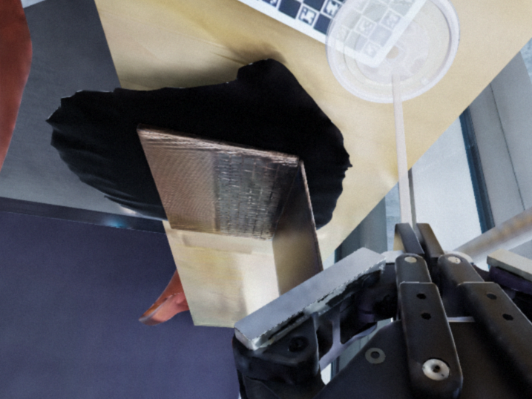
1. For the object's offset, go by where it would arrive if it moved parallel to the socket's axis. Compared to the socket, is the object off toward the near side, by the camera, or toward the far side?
Toward the far side, 2.2 mm.
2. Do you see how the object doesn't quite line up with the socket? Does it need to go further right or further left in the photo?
It needs to go further left.
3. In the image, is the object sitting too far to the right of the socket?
Yes
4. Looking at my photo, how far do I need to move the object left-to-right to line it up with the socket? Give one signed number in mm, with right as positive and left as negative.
-2.9 mm
